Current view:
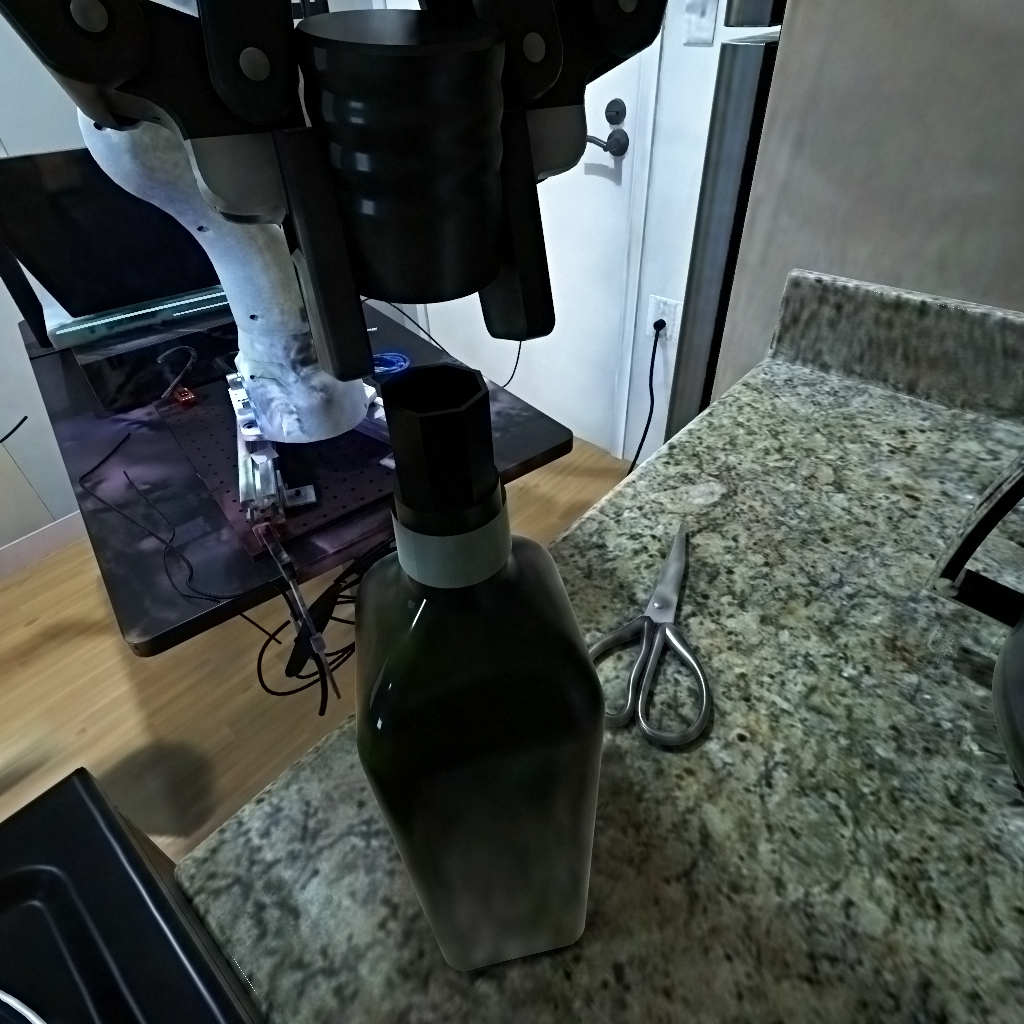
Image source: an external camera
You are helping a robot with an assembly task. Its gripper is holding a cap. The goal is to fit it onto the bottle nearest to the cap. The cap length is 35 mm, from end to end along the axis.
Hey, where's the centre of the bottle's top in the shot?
(433, 387)
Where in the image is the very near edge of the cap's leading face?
(423, 304)
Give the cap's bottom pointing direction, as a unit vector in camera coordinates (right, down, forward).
[-0.03, 0.69, 0.72]
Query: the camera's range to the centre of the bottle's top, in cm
14.4 cm
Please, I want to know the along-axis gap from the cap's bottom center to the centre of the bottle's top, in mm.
30 mm
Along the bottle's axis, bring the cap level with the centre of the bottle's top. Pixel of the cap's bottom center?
(437, 405)
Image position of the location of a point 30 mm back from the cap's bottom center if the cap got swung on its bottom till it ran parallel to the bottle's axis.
(391, 66)
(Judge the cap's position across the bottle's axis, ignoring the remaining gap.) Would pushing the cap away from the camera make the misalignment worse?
No
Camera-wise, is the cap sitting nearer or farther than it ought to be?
nearer
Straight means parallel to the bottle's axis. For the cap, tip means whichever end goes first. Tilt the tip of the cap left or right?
Right
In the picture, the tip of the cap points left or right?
left
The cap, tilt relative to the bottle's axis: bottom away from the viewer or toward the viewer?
Away
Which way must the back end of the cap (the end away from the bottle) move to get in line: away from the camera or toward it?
Away from the camera
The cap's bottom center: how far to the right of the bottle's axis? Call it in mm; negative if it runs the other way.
0
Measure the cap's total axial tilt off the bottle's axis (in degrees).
7°
